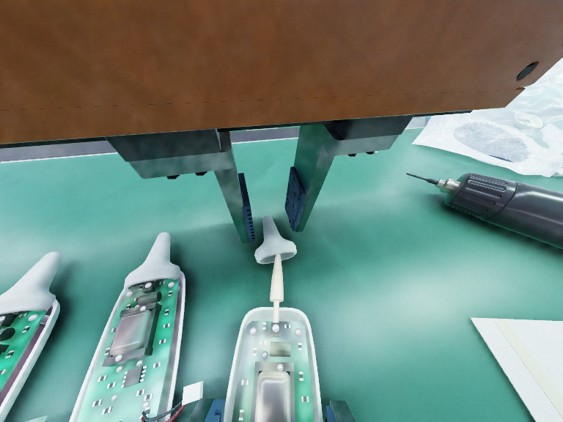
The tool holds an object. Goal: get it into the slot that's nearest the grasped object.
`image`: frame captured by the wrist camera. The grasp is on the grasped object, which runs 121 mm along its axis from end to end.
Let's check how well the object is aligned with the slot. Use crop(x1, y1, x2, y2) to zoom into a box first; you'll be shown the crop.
crop(220, 230, 320, 330)
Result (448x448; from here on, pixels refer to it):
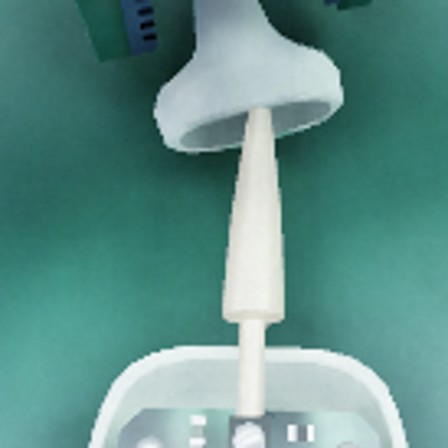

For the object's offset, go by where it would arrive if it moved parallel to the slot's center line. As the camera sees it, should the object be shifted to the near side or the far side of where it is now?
the far side

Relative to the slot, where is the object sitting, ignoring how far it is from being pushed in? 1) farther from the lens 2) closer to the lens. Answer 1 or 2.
2

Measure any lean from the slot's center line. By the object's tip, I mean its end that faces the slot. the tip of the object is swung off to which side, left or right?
right

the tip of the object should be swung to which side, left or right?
left
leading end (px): (259, 111)
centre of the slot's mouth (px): (256, 123)
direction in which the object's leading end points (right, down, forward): [0.02, -0.75, 0.66]
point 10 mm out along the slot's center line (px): (274, 192)
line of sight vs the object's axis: 63.6°
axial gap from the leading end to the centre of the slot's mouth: 0.0018 m
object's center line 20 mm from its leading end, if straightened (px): (301, 266)
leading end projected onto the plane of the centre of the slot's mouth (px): (256, 99)
